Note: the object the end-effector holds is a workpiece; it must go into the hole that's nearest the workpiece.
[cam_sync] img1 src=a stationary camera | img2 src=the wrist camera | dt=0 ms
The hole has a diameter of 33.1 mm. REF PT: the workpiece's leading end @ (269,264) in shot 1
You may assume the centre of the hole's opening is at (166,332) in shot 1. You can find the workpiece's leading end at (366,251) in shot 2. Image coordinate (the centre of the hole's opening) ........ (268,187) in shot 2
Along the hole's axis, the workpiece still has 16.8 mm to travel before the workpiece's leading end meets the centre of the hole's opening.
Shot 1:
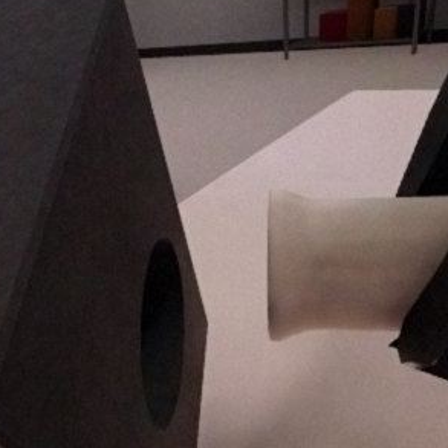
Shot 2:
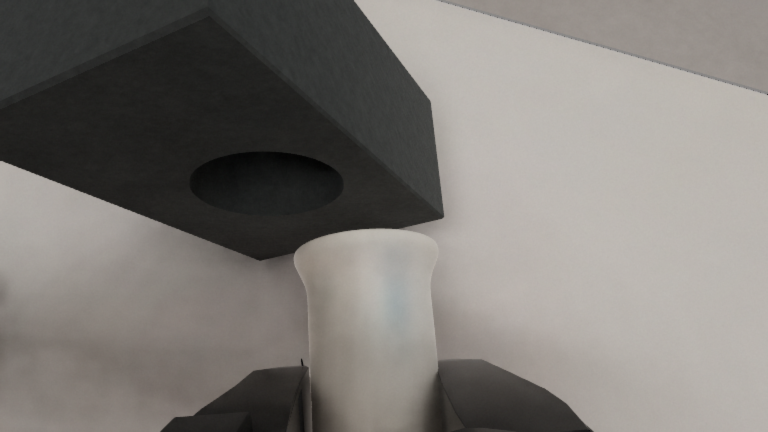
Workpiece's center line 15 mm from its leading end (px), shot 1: (352,264)
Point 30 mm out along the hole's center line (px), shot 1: (351,336)
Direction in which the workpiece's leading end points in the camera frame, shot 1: [-0.96, -0.01, 0.27]
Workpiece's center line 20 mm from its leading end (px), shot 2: (373,349)
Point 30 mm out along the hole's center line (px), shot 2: (268,323)
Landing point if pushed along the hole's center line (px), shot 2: (361,177)
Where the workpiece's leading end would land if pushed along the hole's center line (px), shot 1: (184,266)
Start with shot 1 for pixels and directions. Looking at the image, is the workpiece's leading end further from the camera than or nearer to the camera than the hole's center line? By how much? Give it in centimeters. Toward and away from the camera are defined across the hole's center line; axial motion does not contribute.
1.6 cm further
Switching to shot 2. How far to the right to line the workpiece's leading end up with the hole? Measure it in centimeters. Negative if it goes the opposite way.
-2.0
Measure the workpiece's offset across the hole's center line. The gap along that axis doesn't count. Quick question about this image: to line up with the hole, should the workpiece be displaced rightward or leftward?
It should be displaced leftward.
